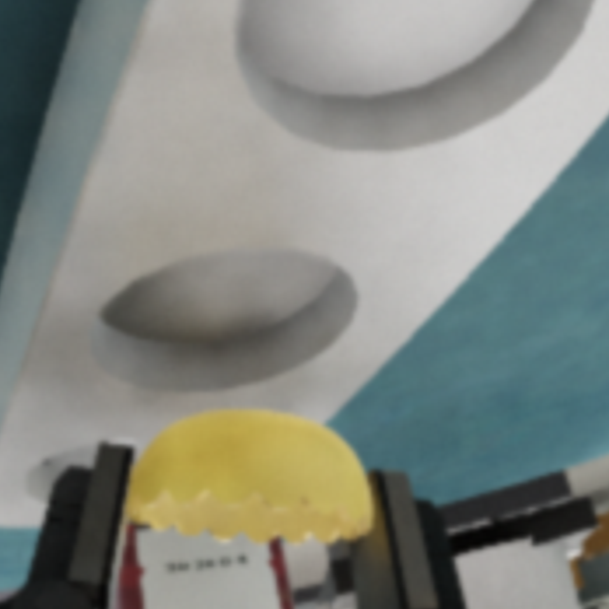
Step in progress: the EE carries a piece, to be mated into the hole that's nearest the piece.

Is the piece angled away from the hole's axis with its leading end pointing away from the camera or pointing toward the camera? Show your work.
If it were straight, the piece would be seen about 67° from end-on
It's seen about 75° from end-on
Its tail end leans 75 - 67 = 8° away from the camera, so its leading end points toward the camera
Answer: toward
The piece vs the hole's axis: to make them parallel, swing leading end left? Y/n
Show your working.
Leading end at (255,426)
10 mm back along its center line: (251,476)
If it were straight, that would be at (264,473)
The difference has a component of 13.8 px left
At about 5.25 px/mm, that's 13.8 / 5.25 = 2.6 mm
Its tail end leans asin(2.6 / 10) = 15° that way, so its leading end points right
Answer: yes
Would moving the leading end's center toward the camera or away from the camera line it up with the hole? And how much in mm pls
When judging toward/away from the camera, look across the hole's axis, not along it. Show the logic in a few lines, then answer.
Leading end at (255,426), hole at (225,329)
Gap along the axis ≈ 12.6 mm
Pushed straight in, it lands at (243,371)
Its miss has a component of 44.3 px away from the camera
Scale that way ≈ 2.44 px/mm
Offset = 44.3 / 2.44 = 18.2 mm
Answer: toward, 18.2 mm
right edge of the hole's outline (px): (358,300)
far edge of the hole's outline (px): (238,387)
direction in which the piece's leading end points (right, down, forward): [0.11, -0.87, 0.47]
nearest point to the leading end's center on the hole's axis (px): (237,389)
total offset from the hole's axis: 18.3 mm
